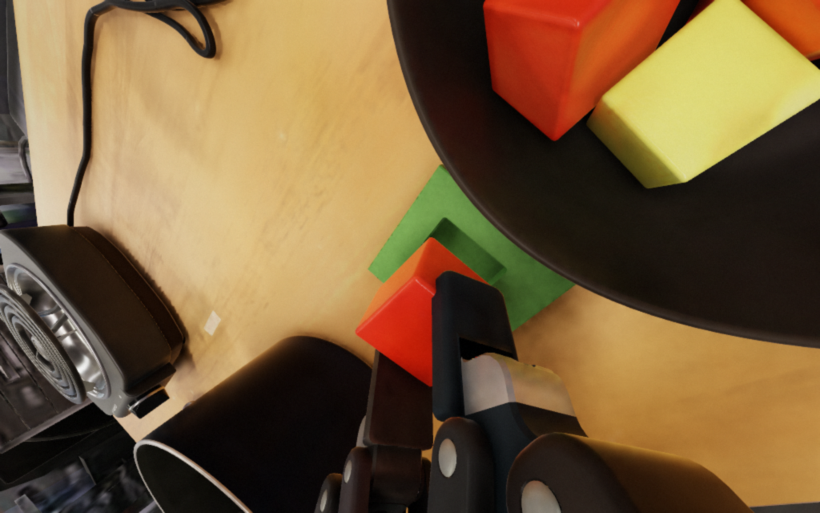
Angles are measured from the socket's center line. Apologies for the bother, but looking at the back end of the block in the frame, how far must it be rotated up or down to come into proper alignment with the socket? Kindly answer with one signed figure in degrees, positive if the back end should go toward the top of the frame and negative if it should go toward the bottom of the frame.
+11°

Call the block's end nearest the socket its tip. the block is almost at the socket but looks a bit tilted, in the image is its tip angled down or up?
its tip is angled up.

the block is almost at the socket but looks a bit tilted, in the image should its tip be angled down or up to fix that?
its tip should be angled down.

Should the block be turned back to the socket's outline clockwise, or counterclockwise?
counterclockwise

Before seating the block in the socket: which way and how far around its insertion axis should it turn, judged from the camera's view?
counterclockwise 5°

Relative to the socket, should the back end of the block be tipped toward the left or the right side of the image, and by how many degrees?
Toward the left side, 8 degrees

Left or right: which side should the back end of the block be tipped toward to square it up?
Left

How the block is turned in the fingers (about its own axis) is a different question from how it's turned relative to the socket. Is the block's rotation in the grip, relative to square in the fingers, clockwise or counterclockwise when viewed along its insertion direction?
Clockwise

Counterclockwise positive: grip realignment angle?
+5°

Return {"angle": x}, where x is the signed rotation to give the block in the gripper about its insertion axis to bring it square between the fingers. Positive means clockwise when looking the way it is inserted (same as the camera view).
{"angle": -5}
